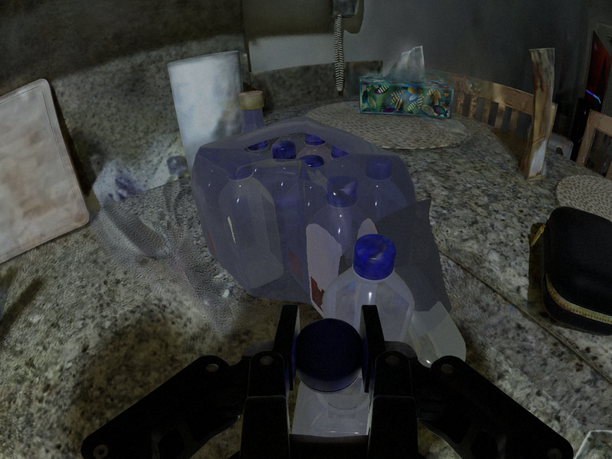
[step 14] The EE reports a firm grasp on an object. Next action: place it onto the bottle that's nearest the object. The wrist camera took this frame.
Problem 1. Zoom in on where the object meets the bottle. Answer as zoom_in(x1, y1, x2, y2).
zoom_in(260, 290, 400, 430)
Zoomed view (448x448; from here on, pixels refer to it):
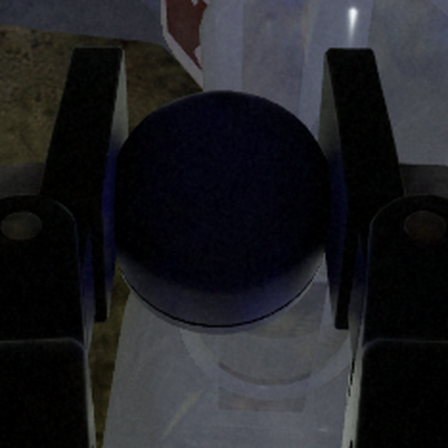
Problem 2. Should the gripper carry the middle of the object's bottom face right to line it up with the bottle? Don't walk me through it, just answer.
Yes
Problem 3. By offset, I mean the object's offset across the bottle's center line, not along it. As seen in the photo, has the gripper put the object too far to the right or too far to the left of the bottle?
It has put it too far to the left.
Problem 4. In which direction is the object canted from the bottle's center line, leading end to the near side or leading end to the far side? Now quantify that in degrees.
Far side, 6°
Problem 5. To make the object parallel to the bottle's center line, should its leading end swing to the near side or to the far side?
Near side
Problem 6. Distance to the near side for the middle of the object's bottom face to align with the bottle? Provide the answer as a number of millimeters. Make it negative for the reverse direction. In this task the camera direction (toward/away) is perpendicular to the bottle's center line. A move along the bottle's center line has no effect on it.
0.0
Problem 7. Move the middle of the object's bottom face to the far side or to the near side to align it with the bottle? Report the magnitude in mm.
0.0 mm
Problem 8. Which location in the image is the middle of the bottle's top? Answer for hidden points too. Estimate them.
(279, 261)
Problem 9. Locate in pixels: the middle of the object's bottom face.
(220, 237)
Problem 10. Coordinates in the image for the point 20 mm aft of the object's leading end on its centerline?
(219, 177)
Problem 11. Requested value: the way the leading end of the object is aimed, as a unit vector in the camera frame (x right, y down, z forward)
[0.06, 0.75, 0.66]
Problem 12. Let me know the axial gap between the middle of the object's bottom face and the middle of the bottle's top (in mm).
6.8 mm
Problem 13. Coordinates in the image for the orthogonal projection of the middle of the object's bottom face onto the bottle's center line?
(281, 240)
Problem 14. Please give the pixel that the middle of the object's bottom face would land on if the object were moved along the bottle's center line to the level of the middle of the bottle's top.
(220, 259)
